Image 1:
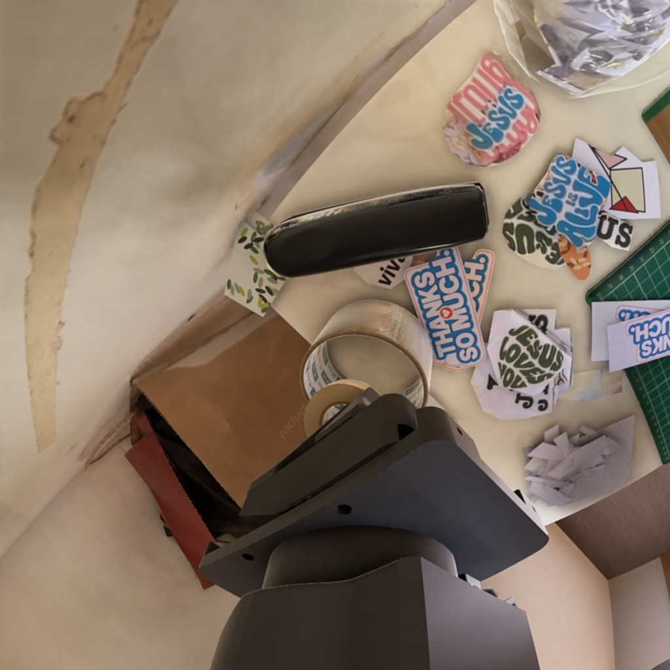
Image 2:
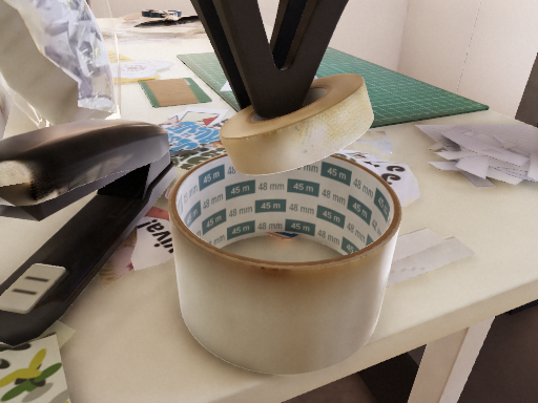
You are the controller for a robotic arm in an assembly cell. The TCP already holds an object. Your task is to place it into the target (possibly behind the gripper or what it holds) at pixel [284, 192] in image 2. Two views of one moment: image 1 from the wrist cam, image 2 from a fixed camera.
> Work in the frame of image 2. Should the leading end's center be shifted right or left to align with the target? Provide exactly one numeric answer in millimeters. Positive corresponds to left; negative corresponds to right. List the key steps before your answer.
Leading end at (301, 139), target at (284, 192)
Gap along the axis ≈ 21.9 mm
Pushed straight in, it lands at (296, 197)
Its miss has a component of 12.6 px right
Scale that way ≈ 2.84 px/mm
Offset = 12.6 / 2.84 = 4.4 mm
=> 4.4
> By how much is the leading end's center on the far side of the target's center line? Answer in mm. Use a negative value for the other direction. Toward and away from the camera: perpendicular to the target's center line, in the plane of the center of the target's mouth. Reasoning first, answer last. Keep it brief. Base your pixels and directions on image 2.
Image 2: leading end at (301, 139), target at (284, 192)
Image 1: leading end at (350, 419), target at (361, 390)
Let g be the gap along the axis, d the offset away from image 2's camera, and s the offset to the right in image 2
s ≈ 4.4 mm
In image 2 it looks 17.5 mm out along the axis: 0.86 g + 0.5 d - 0.01 s = 17.5
In image 1 it looks 0.2 mm across the axis (right is positive): 0.82 d + 0.57 s = 0.2
Solving: g = 22.0 mm, d = -2.8 mm
=> -2.8
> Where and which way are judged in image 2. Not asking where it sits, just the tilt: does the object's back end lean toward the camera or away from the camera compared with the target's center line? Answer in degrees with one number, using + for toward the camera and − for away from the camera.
-4
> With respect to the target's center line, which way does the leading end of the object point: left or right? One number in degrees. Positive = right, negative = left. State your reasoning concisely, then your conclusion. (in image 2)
Leading end at (301, 139)
10 mm back along its center line: (290, 110)
If it were straight, that would be at (303, 109)
The difference has a component of 12.5 px left
At about 3.23 px/mm, that's 12.5 / 3.23 = 3.9 mm
Its back end leans asin(3.9 / 10) = 23° that way, so its leading end points right
=> 23
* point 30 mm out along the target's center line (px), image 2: (288, 111)
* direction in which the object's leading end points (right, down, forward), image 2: [0.36, 0.84, 0.41]
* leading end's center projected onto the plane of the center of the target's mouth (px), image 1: (359, 396)
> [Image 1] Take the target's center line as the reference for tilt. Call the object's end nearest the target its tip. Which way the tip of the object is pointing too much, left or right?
It points too much to the right.
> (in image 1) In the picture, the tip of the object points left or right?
right
